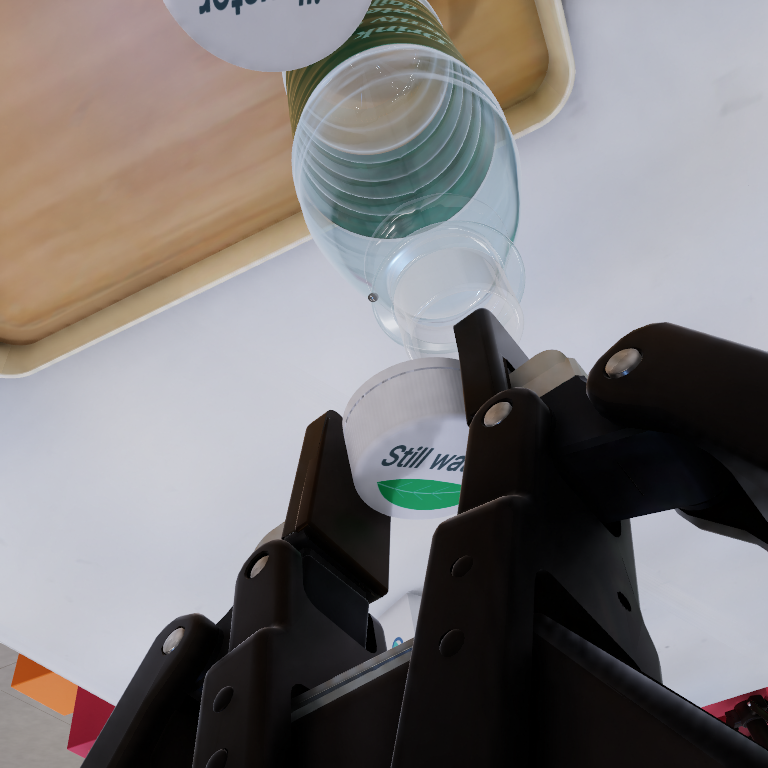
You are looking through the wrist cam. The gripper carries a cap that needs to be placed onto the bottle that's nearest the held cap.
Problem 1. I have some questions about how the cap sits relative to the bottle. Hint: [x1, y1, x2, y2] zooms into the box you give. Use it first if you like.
[250, 200, 570, 520]
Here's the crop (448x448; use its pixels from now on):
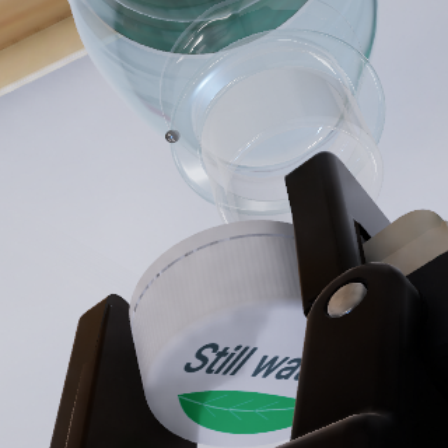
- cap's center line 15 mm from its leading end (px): (260, 380)
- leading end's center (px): (240, 301)
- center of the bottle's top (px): (301, 190)
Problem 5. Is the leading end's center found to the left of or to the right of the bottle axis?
left
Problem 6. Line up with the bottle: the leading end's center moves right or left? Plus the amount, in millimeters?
right, 13 mm
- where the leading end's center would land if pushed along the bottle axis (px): (228, 257)
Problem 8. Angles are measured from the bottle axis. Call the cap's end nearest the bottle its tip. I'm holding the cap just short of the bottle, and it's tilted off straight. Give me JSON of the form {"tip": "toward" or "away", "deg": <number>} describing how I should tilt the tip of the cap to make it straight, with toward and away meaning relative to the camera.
{"tip": "away", "deg": 2.6}
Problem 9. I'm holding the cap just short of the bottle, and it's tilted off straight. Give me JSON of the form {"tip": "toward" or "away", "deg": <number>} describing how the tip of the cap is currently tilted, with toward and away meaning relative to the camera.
{"tip": "toward", "deg": 2.6}
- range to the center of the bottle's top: 15.0 cm
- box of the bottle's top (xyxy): [215, 118, 385, 255]
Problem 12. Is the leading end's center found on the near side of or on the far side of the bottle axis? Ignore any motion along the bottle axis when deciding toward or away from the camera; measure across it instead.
far side
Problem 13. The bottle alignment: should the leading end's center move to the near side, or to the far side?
near side
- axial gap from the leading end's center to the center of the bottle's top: 10 mm
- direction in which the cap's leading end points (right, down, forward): [-0.15, -0.69, 0.70]
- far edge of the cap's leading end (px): (263, 366)
